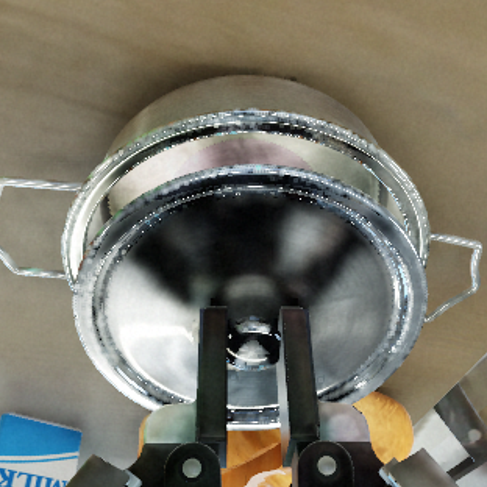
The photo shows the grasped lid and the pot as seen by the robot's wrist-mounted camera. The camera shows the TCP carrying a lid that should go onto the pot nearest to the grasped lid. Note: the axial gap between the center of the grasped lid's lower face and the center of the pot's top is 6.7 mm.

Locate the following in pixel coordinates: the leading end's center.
(251, 318)
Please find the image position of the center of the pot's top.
(247, 276)
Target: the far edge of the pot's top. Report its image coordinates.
(253, 377)
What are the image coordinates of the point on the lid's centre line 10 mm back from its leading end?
(252, 343)
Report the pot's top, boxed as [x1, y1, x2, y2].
[60, 112, 429, 376]
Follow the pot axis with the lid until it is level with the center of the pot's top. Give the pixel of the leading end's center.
(250, 301)
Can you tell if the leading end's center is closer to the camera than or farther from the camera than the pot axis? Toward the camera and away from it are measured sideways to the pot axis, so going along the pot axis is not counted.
Farther
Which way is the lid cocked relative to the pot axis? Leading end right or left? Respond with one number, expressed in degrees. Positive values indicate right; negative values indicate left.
0
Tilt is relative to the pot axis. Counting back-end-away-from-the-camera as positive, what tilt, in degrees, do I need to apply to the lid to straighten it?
8 degrees
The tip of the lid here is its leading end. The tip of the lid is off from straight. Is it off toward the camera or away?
away
